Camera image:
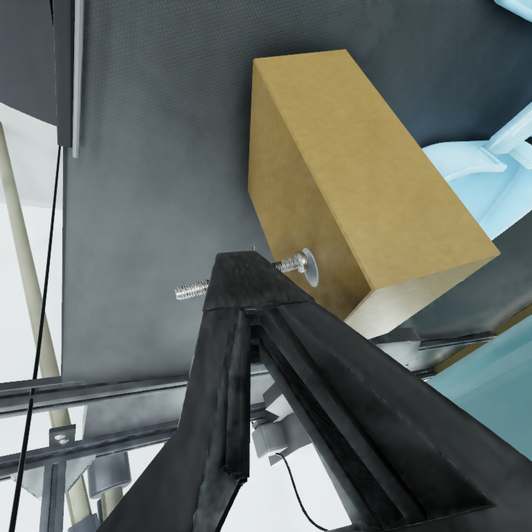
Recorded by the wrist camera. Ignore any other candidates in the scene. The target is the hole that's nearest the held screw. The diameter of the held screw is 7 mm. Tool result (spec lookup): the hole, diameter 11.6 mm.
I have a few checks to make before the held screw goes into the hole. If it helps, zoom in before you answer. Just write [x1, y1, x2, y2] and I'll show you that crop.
[240, 200, 350, 310]
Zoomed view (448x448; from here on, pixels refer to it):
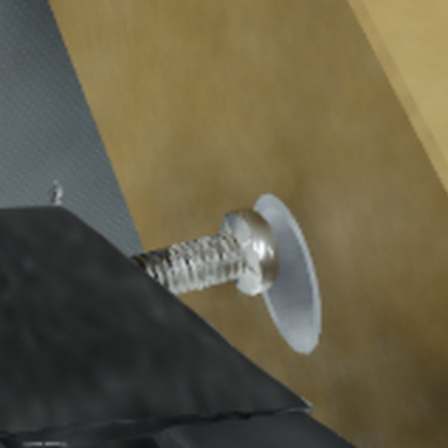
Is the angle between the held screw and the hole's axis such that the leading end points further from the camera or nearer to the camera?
further
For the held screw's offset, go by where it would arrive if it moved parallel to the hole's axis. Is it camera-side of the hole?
Yes.
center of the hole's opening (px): (284, 274)
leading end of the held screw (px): (268, 245)
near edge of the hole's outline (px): (308, 268)
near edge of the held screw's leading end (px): (286, 240)
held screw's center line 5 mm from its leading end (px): (213, 260)
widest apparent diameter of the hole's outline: 135 px
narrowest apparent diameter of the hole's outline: 46 px
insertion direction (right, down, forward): [0.95, -0.24, 0.21]
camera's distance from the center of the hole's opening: 11.1 cm
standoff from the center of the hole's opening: 2.6 mm
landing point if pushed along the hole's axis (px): (297, 238)
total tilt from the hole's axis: 5.0°
